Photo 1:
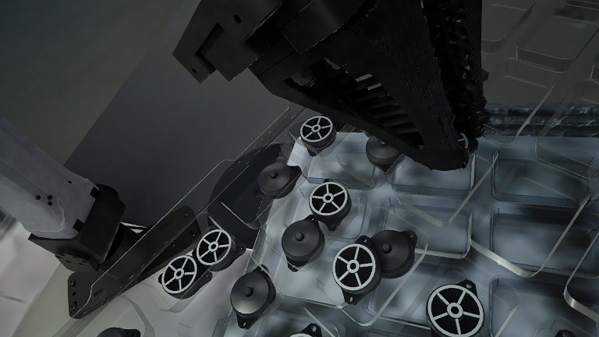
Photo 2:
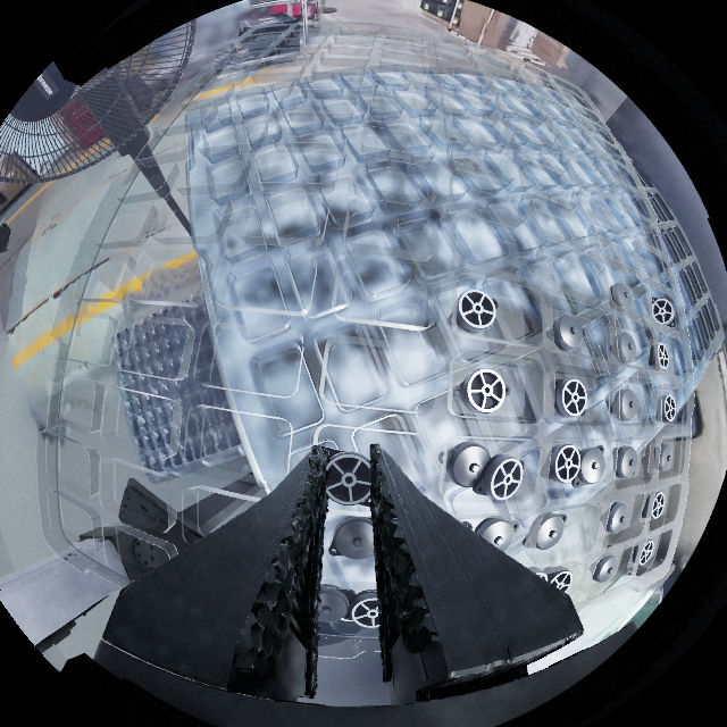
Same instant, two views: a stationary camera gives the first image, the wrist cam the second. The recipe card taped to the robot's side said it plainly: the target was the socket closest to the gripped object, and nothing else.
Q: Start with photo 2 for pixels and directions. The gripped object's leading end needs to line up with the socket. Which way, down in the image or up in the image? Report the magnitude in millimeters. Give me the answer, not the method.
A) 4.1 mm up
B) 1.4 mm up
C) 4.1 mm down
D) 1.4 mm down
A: A
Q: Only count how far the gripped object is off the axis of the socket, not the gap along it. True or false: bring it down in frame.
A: False
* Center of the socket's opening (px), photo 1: (445, 169)
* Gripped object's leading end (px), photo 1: (444, 152)
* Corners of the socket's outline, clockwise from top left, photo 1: (445, 124), (504, 148), (445, 224), (388, 190)
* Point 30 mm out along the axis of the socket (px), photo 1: (446, 122)
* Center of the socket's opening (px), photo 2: (369, 464)
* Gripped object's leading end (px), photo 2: (348, 476)
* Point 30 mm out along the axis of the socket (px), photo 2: (378, 483)
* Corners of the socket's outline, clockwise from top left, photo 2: (314, 421), (430, 433), (421, 503), (306, 493)
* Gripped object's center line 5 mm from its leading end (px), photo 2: (348, 479)
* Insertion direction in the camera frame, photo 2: [-0.06, 0.17, 0.98]
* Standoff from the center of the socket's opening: 1.2 mm
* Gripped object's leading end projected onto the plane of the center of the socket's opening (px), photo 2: (348, 476)
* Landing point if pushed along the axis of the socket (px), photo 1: (444, 153)
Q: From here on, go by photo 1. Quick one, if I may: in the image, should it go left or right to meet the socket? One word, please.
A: right
